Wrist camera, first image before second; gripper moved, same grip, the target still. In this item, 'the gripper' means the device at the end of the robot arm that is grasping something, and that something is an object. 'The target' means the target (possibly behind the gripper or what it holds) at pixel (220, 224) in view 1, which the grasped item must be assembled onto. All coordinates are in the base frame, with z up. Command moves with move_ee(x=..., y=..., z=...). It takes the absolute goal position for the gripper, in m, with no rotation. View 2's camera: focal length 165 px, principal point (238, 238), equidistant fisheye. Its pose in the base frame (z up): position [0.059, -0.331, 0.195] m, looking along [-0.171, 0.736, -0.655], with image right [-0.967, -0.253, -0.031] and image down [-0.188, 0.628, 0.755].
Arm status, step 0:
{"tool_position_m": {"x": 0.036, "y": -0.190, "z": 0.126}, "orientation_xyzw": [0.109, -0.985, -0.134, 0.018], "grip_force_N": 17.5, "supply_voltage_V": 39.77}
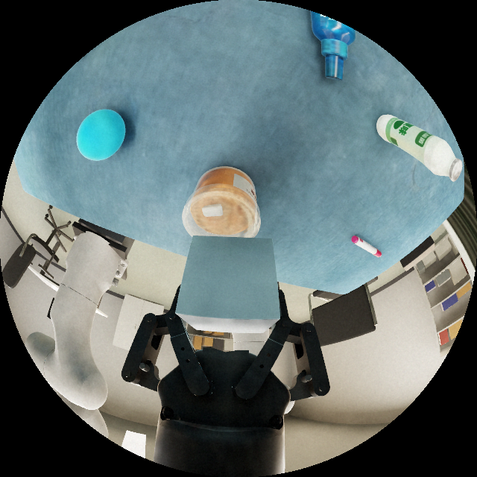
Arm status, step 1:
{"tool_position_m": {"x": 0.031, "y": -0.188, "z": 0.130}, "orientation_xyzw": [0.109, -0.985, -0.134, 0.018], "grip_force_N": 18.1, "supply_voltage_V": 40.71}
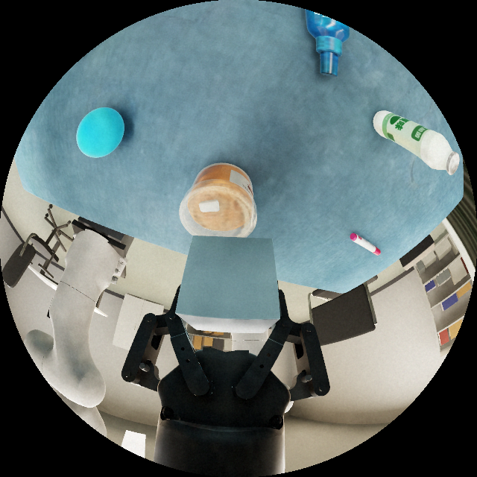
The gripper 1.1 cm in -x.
move_ee(x=0.020, y=-0.188, z=0.130)

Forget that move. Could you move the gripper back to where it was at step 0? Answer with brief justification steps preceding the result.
Now at {"x": 0.031, "y": -0.188, "z": 0.130}
Move by {"x": 0.005, "y": -0.002, "z": -0.004}
x: 0.031 + 0.005 = 0.036
y: -0.188 - 0.002 = -0.190
z: 0.130 - 0.004 = 0.126
Answer: move_ee(x=0.036, y=-0.190, z=0.126)
